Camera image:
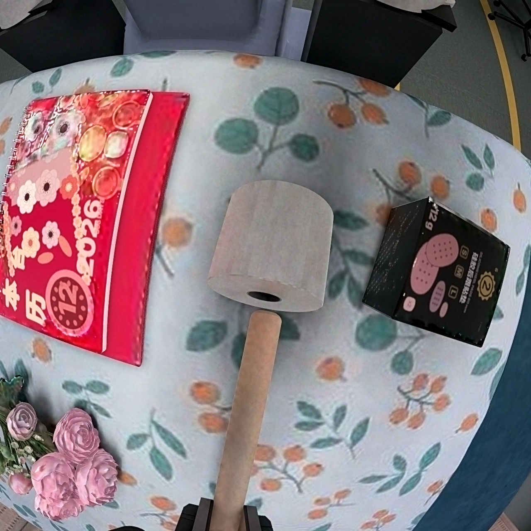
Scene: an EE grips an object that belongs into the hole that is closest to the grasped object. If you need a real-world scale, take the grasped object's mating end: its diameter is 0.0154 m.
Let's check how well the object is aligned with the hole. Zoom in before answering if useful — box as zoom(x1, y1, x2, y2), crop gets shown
zoom(180, 260, 360, 440)
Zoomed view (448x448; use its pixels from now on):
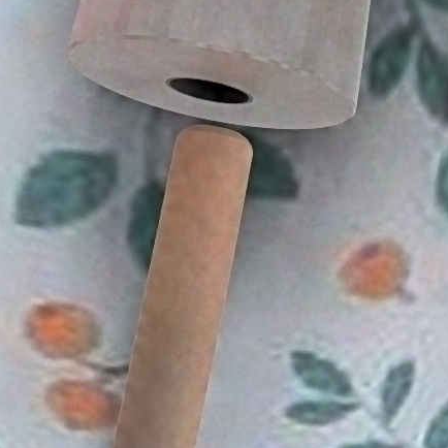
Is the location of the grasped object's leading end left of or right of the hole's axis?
right
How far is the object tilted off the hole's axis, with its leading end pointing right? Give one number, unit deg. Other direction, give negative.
-1
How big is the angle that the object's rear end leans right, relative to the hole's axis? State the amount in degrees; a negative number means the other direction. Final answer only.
1
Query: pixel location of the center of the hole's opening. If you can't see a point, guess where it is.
(209, 91)
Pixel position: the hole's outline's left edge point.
(169, 83)
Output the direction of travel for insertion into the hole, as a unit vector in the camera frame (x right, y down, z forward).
[0.20, -0.92, 0.34]
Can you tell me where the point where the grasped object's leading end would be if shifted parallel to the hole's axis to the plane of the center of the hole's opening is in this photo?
(225, 91)
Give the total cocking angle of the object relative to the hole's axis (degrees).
1°
